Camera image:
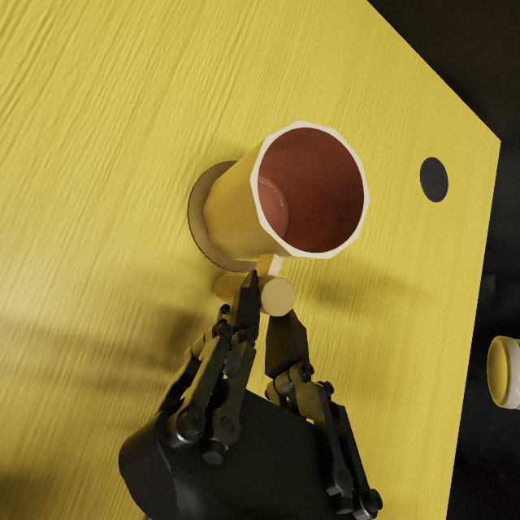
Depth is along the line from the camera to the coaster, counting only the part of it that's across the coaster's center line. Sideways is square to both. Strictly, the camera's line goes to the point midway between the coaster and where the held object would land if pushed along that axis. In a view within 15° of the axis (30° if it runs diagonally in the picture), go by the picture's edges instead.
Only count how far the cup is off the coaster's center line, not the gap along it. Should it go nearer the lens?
Yes
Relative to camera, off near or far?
Far
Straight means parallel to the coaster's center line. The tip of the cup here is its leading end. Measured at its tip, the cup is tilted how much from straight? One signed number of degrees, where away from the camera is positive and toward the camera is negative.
+6°
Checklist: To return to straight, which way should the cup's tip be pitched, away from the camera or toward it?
The tip should be pitched 6° toward the camera.
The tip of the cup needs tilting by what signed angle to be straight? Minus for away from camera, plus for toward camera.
+6°
